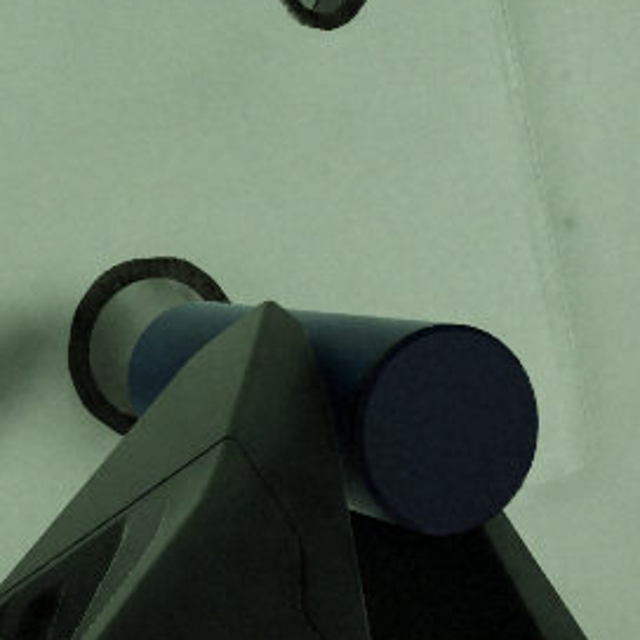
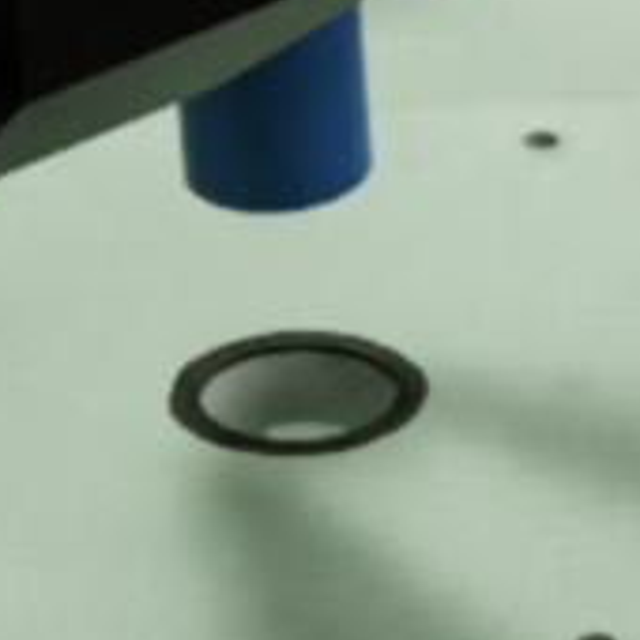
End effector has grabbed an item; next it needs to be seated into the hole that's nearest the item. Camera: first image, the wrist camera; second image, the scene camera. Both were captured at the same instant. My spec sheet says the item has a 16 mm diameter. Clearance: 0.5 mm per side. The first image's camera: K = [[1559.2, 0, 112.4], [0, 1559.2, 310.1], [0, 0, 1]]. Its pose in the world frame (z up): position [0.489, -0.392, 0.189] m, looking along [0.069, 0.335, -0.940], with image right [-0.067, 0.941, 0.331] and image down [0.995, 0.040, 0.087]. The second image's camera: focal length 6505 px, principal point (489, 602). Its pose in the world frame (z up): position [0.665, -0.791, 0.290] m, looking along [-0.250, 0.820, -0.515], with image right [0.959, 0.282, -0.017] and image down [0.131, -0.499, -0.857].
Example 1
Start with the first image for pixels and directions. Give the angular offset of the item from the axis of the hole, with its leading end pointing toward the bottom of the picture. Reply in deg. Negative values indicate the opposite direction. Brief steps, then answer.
Leading end at (197, 376)
30 mm back along its center line: (331, 405)
If it were straight, that would be at (330, 421)
The difference has a component of 15.6 px toward the top of the picture
At about 11.55 px/mm, that's 15.6 / 11.55 = 1.4 mm
Its back end leans asin(1.4 / 30) = 3° that way, so its leading end points toward the bottom of the picture
Final answer: 3
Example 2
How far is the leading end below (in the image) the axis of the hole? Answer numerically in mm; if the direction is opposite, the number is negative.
1.5
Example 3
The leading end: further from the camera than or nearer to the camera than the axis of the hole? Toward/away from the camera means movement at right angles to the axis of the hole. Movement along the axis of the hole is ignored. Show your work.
The first image: leading end at (197, 376), hole at (156, 349)
The second image: leading end at (278, 173), hole at (298, 391)
Let g be the gap along the axis, d the offset away from the first image's camera, and s the offset downward in the first image
s ≈ 1.5 mm
In the first image it looks 4.9 mm out along the axis: 0.37 g + 0.93 d - 0.01 s = 4.9
In the second image it looks 18.4 mm out along the axis: 0.87 g + 0.41 d - 0.27 s = 18.4
Solving: g = 23.5 mm, d = -4.1 mm
Final answer: nearer
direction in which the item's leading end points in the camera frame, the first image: [-0.33, -0.04, 0.94]
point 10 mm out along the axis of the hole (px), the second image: (295, 289)
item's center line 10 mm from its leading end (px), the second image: (269, 66)
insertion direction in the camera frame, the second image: [0.02, 0.86, 0.52]
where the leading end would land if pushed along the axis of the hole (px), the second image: (287, 416)
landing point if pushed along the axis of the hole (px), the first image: (122, 351)
